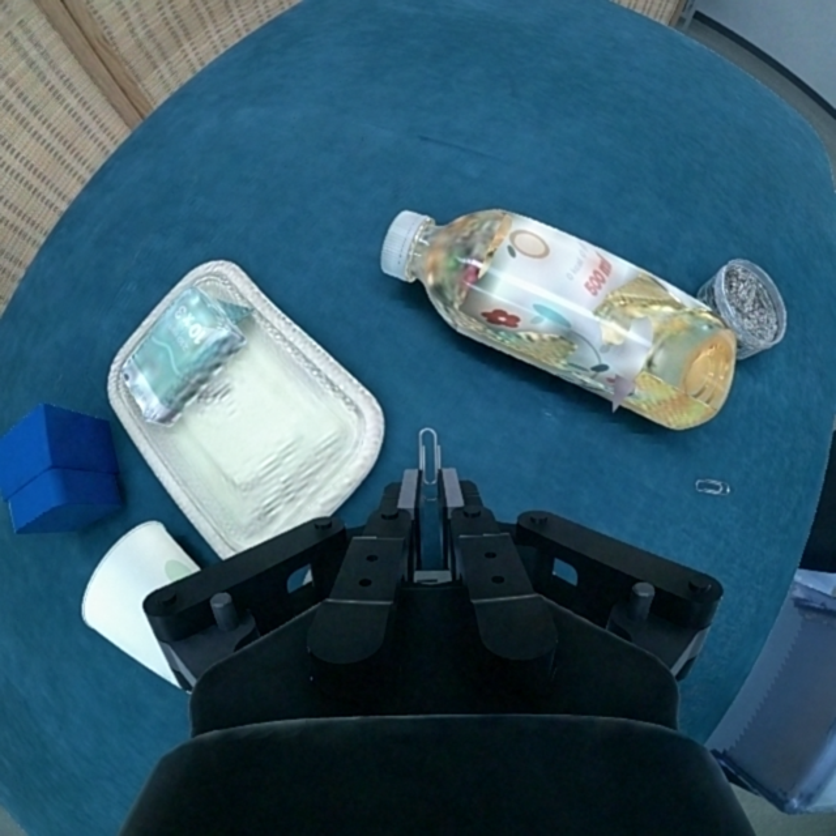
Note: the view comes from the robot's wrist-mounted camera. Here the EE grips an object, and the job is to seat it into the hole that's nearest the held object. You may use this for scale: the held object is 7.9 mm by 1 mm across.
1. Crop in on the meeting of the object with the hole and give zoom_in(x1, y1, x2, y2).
zoom_in(310, 380, 530, 600)
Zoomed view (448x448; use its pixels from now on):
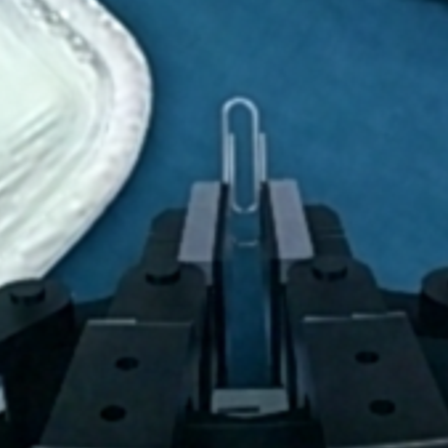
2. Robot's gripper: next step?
Swing the object's tail end 12 degrees to the near side, pivoting on its leading end. Shift the object 2.1 mm left and 1.3 mm to the far side. Then push it straight in.
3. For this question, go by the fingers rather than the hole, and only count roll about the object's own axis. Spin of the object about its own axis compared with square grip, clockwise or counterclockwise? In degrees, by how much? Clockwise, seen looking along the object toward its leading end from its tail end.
Can't tell exactly from this view: probably between 9 degrees clockwise and 21 degrees counterclockwise. I'd look again from closer, or from another side.
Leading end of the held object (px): [246, 247]
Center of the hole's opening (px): [239, 409]
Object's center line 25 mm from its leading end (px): [242, 117]
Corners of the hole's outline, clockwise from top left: [217, 407], [260, 406], [261, 412], [216, 413]
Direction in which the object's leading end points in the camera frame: [0.03, 1.00, -0.02]
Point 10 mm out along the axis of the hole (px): [238, 370]
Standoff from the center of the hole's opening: 38.1 mm
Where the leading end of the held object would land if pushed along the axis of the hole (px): [249, 413]
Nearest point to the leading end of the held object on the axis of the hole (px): [235, 245]
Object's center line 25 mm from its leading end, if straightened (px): [243, 121]
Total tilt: 12 degrees
